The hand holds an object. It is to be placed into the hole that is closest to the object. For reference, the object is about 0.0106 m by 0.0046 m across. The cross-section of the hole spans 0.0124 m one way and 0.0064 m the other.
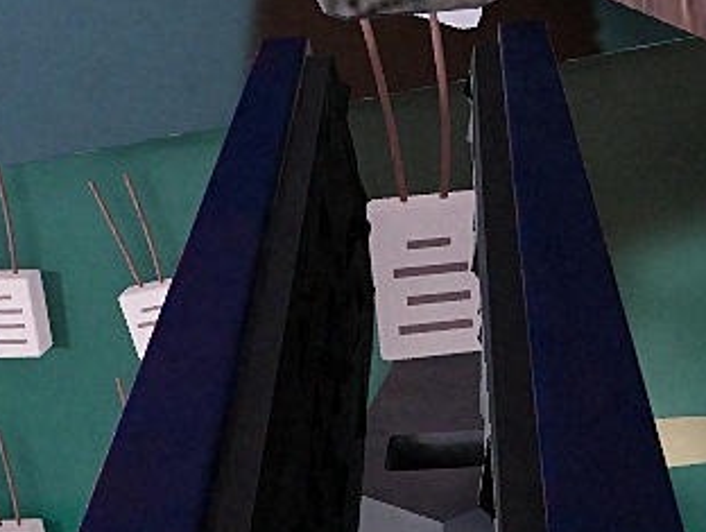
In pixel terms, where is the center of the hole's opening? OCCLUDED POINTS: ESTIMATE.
(447, 449)
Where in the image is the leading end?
(436, 346)
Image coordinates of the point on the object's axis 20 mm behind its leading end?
(419, 142)
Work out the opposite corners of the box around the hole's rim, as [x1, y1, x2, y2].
[382, 428, 509, 471]
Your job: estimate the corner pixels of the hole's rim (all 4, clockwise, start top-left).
(389, 434), (507, 428), (509, 465), (382, 471)
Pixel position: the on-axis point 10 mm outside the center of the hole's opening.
(438, 360)
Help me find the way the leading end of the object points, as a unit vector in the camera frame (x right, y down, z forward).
[0.07, 0.96, 0.26]
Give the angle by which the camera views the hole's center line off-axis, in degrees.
57
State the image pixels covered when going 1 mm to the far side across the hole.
5.7
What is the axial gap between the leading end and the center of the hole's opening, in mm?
12.5
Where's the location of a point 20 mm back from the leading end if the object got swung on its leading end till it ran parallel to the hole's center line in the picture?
(417, 142)
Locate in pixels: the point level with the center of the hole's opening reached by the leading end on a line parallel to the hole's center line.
(447, 461)
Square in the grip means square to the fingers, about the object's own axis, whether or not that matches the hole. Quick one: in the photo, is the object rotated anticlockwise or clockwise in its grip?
It's rotated anticlockwise in its grip.
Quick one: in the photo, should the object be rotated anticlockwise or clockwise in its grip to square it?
It should be rotated clockwise in its grip.
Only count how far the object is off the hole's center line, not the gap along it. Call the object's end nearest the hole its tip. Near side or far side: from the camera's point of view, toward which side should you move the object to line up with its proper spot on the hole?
Far side
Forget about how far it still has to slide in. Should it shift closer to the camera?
No
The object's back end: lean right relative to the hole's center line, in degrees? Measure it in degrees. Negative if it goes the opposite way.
0
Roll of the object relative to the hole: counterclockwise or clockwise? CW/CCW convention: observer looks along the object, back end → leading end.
Counterclockwise
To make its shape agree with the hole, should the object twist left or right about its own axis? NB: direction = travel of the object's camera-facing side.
Left
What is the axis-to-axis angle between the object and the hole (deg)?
0
